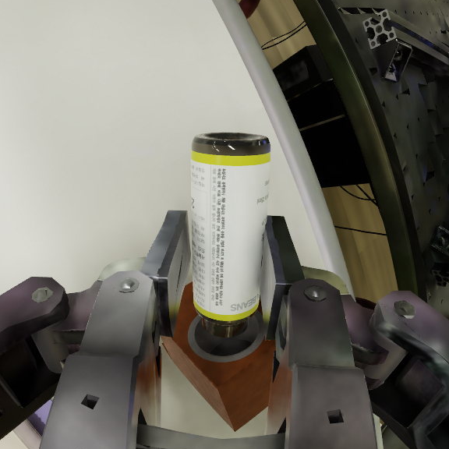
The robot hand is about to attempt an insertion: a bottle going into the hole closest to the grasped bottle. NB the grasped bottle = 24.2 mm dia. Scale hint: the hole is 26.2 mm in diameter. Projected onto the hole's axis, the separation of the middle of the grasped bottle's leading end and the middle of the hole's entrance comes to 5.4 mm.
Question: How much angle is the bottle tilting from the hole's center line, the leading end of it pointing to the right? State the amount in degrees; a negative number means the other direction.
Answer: -12
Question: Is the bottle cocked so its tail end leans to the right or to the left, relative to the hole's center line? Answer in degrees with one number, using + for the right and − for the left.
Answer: +12
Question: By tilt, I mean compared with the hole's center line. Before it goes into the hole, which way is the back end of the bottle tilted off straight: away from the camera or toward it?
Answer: The back end is tilted 6° away from the camera.
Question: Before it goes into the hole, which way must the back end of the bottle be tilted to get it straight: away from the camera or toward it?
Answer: The back end must be tilted 6° toward the camera.
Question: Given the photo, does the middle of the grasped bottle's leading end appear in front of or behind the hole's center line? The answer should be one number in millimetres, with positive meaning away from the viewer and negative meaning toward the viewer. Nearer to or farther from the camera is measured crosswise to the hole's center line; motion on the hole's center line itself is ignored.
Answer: -0.3
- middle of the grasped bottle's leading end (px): x=225, y=321
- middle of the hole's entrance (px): x=226, y=329
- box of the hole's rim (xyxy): [194, 306, 258, 356]
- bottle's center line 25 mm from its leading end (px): x=227, y=267
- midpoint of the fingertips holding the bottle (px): x=227, y=239
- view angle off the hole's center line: 40°
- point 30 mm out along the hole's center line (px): x=212, y=274
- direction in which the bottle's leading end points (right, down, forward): [-0.01, 0.95, 0.33]
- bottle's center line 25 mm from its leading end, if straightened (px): x=213, y=274
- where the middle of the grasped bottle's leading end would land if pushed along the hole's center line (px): x=227, y=330
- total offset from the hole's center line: 0.5 mm
